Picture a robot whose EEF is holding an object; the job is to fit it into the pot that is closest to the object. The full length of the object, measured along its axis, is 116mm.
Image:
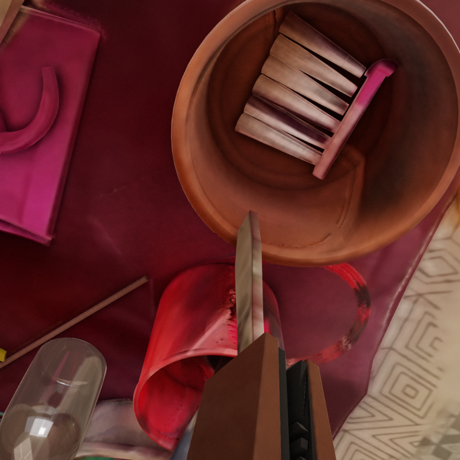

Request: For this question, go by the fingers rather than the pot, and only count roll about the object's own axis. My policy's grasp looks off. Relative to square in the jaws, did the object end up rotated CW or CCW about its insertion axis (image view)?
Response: CCW
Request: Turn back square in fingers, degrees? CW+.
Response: +13°
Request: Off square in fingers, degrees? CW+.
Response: -13°
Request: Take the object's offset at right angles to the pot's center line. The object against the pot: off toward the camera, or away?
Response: away
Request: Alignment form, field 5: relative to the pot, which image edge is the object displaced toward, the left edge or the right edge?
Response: Left edge
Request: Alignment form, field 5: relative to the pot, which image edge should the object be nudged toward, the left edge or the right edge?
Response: Right edge
